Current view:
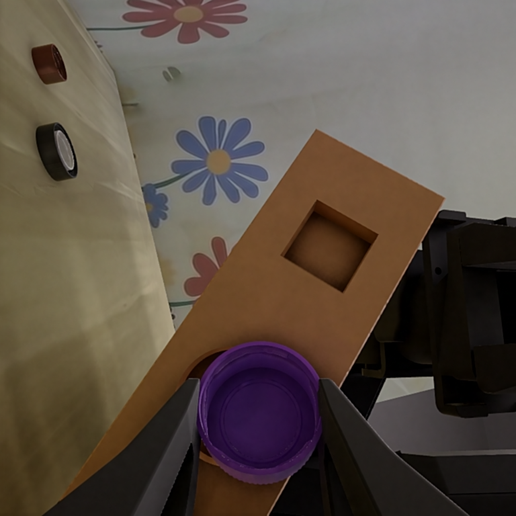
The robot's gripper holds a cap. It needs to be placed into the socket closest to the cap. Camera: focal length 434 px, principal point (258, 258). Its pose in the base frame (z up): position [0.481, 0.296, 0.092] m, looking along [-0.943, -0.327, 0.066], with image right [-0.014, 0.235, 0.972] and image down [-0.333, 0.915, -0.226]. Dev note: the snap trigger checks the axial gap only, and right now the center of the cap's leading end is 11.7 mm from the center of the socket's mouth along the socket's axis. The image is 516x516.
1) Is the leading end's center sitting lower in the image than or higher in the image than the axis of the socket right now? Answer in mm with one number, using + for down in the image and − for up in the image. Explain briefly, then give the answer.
Leading end at (260, 420), socket at (230, 404)
Gap along the axis ≈ 11.7 mm
Pushed straight in, it lands at (260, 418)
Its miss has a component of 13.6 px down in the image
Scale that way ≈ 3.56 px/mm
Offset = 13.6 / 3.56 = 3.8 mm
=> 3.8
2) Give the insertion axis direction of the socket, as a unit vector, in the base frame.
[-1.00, -0.04, 0.00]
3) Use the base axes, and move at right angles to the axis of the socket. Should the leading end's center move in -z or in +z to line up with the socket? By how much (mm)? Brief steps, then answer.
Move right ≈ -9.1 mm, along [-0.01, 0.23, 0.97]
Move down in the image ≈ -3.8 mm, along [-0.04, 0.97, -0.24]
z: -9.1 × 0.97 + -3.8 × -0.24 = -7.9 mm
=> -z, 7.9 mm
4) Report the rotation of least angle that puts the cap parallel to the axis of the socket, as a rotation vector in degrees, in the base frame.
[0, 3, 17]
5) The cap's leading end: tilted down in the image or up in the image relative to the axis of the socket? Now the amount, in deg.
down, 18°
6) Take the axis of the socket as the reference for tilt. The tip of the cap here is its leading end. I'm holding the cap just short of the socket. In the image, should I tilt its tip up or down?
Up
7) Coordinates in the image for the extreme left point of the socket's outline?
(173, 404)
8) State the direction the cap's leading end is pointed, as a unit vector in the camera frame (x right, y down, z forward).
[0.02, 0.57, 0.82]
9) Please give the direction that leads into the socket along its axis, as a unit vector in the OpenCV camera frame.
[0.00, 0.30, 0.95]
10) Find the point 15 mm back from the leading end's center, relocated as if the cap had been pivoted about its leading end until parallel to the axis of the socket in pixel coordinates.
(261, 424)
